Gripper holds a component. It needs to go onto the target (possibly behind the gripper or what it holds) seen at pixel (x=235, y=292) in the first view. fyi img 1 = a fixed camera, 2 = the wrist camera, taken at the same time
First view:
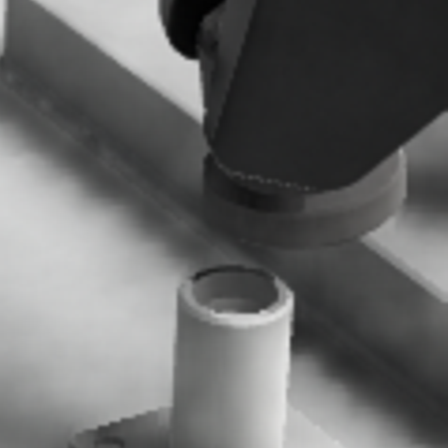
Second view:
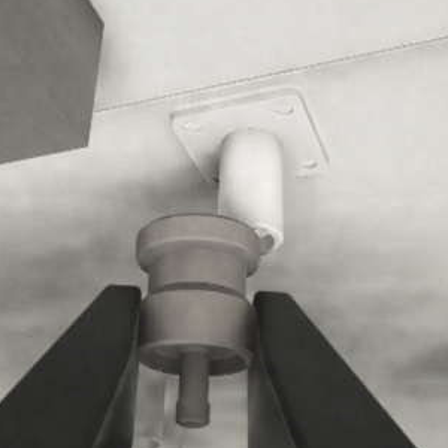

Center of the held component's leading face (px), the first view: (303, 199)
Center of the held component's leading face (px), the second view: (198, 238)
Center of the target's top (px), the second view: (249, 241)
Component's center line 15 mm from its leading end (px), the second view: (194, 360)
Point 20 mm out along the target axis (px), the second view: (247, 391)
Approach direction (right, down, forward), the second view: [0.08, -0.84, 0.54]
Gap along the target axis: 4 mm
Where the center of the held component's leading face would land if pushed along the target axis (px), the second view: (199, 212)
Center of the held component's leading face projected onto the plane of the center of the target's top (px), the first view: (300, 242)

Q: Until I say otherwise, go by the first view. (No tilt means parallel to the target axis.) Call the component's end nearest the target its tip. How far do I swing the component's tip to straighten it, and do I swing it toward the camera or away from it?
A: 3°, toward the camera

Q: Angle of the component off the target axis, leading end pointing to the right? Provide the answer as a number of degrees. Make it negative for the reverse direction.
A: +6

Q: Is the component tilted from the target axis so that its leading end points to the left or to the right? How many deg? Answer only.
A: 6° right

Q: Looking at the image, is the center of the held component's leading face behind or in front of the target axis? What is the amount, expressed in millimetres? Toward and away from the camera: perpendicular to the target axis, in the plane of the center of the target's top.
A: 8 mm behind

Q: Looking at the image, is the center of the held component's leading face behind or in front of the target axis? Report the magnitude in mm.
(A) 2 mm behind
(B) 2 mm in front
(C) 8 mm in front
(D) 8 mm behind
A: D

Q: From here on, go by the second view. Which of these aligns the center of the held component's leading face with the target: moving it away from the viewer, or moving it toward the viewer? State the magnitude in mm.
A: 7 mm away

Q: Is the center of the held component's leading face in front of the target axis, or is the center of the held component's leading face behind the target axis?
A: In front
